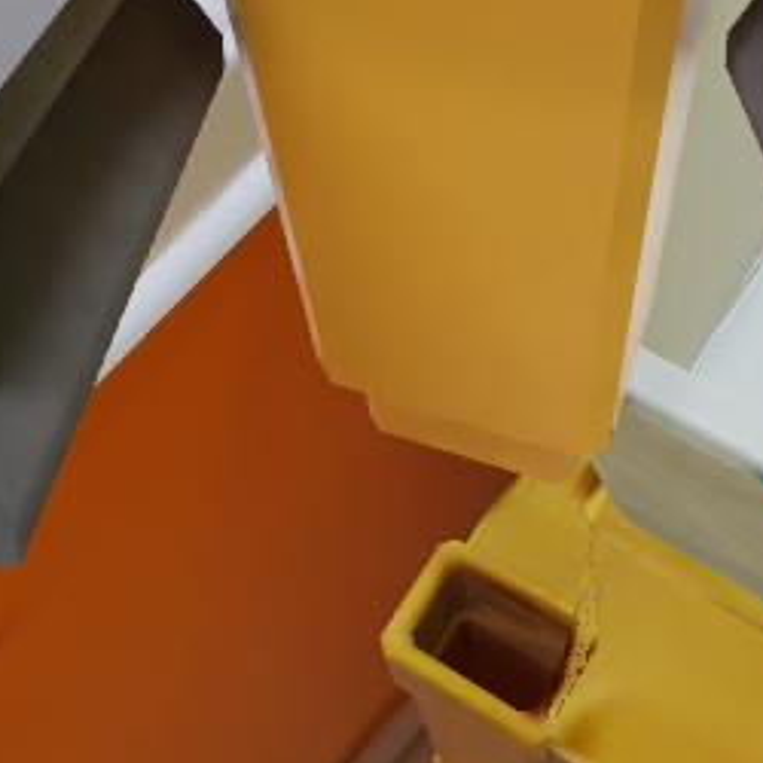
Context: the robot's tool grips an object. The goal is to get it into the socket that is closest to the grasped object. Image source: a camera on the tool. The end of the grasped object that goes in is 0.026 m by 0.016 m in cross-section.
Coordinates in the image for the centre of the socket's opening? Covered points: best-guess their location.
(490, 639)
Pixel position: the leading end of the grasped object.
(487, 398)
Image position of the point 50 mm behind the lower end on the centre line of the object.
(483, 199)
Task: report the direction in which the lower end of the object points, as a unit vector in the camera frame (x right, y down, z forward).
[-0.01, 0.50, 0.87]
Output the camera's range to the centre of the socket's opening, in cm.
30.8 cm
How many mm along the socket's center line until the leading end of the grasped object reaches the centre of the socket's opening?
Can't tell exactly when looking along the axis: roughly 105 to 137 mm. A side view would settle it.
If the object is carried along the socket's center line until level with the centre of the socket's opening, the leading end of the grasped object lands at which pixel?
(506, 619)
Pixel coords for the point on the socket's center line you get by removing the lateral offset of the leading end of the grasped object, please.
(461, 427)
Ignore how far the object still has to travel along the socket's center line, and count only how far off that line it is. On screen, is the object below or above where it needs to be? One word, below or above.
above
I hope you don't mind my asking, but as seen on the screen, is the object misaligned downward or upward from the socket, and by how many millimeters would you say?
Upward, 4 mm
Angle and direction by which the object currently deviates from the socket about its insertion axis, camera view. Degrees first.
14° counterclockwise
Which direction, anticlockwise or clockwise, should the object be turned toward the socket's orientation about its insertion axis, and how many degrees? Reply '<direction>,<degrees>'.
clockwise,14
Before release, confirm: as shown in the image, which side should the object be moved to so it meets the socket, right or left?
Left
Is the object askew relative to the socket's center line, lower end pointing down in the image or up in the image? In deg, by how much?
down, 2 degrees
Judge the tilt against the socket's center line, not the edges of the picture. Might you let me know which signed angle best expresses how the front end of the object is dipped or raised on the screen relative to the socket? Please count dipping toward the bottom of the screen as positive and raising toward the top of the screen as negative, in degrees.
+2°
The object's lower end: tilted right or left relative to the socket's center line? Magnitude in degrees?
left, 1 degree
